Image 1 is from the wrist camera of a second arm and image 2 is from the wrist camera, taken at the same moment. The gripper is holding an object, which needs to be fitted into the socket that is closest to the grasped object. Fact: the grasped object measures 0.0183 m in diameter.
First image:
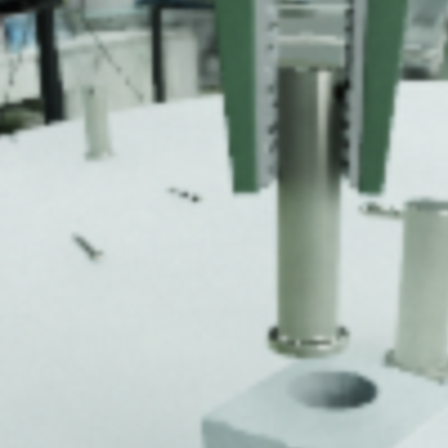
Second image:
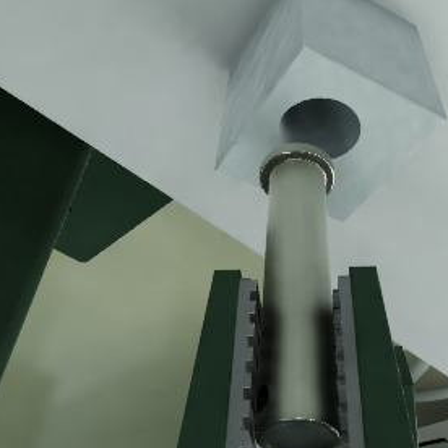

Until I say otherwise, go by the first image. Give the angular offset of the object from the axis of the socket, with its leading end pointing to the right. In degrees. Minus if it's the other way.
0
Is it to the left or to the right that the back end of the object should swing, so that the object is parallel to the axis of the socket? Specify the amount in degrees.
0 deg
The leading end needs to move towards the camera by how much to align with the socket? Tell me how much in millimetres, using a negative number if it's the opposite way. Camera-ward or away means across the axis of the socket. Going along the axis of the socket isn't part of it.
-2
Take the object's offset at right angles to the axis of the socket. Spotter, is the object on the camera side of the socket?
Yes
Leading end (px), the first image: (307, 345)
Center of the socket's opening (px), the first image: (332, 389)
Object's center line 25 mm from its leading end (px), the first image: (308, 241)
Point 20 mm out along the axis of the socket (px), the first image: (335, 312)
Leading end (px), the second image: (297, 170)
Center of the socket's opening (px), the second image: (319, 130)
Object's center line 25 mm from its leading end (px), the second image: (297, 248)
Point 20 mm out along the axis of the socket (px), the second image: (322, 186)
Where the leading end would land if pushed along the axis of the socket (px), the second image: (296, 137)
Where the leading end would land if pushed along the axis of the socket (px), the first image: (307, 392)
